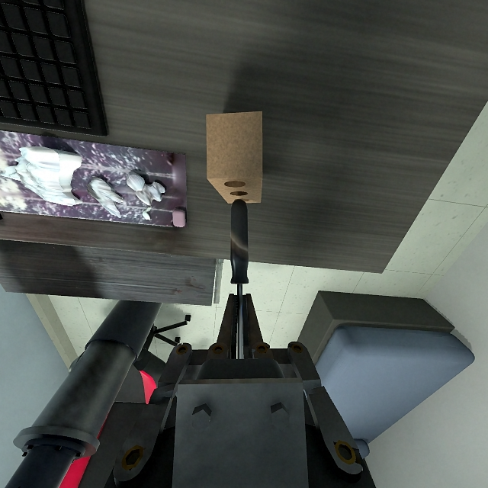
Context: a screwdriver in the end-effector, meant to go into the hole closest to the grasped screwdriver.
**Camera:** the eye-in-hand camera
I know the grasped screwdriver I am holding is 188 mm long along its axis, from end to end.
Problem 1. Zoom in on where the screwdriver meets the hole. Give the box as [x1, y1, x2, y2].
[210, 160, 310, 260]
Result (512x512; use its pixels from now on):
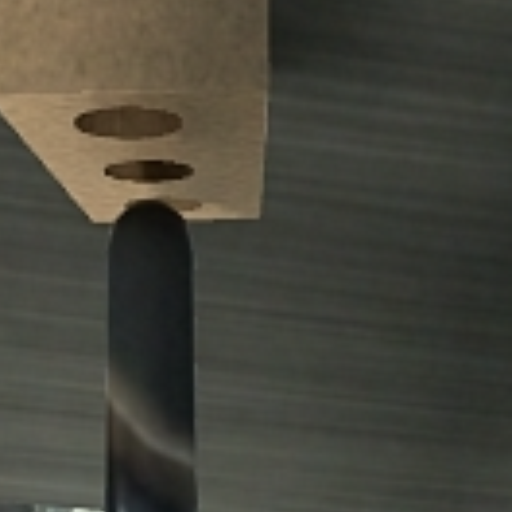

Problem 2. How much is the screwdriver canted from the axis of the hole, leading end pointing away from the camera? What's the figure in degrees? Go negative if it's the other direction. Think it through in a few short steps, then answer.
If it were straight, the screwdriver would be seen about 78° from end-on
It's seen about 63° from end-on
Its back end leans 78 - 63 = 15° nearer to the camera, so its leading end points further from the camera
Answer: 15
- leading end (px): (149, 205)
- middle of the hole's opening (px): (149, 171)
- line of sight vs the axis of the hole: 77°
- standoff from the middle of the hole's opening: 8.5 mm
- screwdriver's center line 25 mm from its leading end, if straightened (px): (150, 325)
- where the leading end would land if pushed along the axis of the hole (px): (149, 164)
